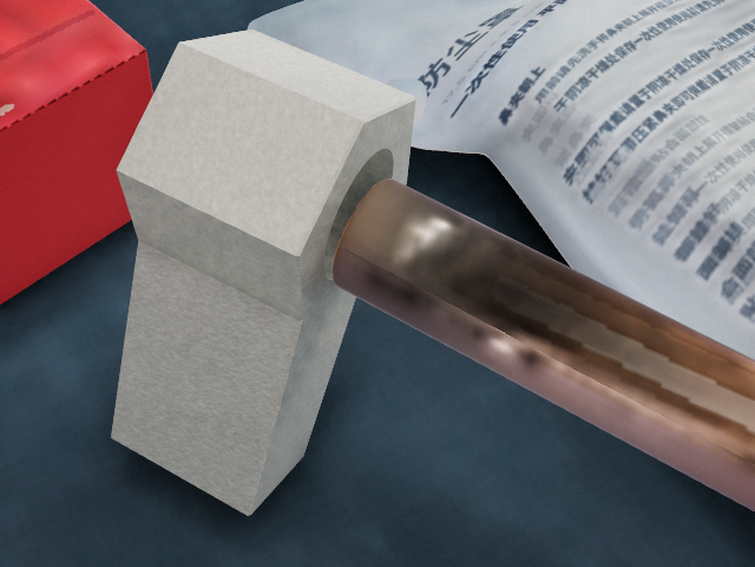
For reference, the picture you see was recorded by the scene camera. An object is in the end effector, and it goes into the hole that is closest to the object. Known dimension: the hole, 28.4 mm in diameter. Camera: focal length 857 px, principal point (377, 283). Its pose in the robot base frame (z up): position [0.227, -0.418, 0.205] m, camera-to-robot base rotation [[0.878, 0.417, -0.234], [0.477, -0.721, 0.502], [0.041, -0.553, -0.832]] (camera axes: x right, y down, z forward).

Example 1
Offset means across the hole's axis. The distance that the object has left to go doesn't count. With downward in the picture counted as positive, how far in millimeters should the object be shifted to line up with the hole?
-3 mm

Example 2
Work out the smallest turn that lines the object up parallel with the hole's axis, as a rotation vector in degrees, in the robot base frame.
[0, -2, 1]

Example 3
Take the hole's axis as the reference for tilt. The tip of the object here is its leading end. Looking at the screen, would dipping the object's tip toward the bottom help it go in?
Yes

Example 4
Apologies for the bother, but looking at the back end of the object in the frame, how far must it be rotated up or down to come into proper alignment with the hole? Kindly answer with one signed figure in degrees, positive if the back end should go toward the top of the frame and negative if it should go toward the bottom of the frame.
+3°

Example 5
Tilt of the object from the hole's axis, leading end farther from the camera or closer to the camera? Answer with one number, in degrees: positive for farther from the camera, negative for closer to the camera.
-1

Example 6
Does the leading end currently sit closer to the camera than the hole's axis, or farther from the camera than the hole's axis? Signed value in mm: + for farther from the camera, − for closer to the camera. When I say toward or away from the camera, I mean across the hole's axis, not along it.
-1

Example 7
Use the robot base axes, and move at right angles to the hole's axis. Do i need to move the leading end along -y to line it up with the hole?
No

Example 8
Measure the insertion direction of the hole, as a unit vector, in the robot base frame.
[-1.00, 0.00, 0.00]

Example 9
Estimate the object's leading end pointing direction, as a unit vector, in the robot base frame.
[-1.00, 0.03, 0.04]

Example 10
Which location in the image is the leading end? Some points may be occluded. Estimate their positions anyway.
(359, 230)

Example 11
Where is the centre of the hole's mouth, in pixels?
(360, 215)

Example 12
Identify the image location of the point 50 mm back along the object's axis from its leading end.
(590, 350)

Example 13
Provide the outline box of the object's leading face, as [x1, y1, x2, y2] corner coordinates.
[328, 175, 389, 283]

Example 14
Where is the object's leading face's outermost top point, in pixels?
(387, 176)

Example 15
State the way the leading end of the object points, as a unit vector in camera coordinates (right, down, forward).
[-0.86, -0.46, 0.21]

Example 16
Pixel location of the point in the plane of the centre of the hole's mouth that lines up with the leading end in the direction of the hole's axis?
(353, 227)
